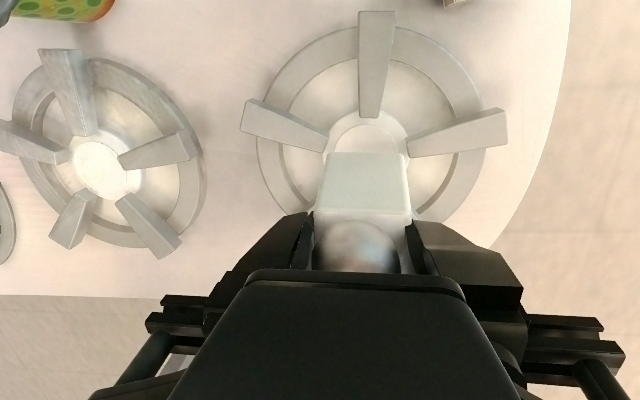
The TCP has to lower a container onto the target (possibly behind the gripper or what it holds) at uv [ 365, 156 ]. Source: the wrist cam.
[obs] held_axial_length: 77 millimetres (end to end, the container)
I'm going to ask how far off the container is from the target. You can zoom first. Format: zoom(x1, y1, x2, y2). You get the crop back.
zoom(260, 90, 490, 320)
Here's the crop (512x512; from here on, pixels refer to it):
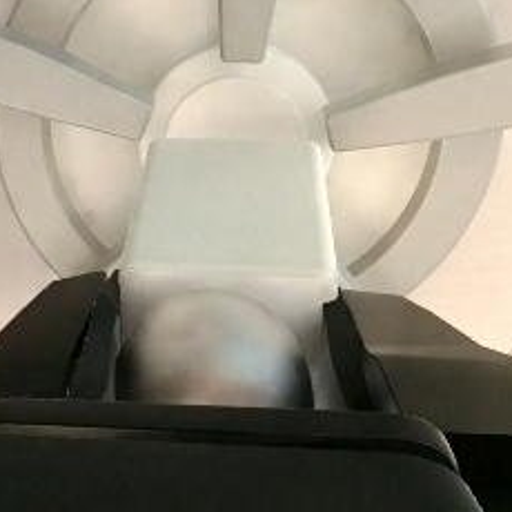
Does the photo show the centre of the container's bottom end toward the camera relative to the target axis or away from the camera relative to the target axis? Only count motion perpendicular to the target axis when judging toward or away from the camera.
Away
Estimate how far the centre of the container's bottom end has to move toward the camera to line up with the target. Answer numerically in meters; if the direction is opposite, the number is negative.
+0.005
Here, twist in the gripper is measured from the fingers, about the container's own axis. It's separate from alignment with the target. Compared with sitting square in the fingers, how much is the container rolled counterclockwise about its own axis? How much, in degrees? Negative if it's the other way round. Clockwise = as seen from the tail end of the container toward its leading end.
-2
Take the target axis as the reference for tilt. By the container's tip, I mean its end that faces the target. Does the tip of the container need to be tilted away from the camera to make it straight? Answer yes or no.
no
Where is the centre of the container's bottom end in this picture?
[230, 218]
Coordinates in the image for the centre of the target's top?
[234, 148]
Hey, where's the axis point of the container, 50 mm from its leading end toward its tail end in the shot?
[224, 340]
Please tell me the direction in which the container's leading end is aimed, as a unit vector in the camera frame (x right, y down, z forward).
[0.14, -0.40, 0.91]
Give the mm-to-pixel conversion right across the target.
4.0
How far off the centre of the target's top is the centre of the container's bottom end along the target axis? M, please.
0.034 m
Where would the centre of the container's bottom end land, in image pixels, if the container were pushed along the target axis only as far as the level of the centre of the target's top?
[232, 166]
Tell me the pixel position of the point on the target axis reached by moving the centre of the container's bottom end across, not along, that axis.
[233, 197]
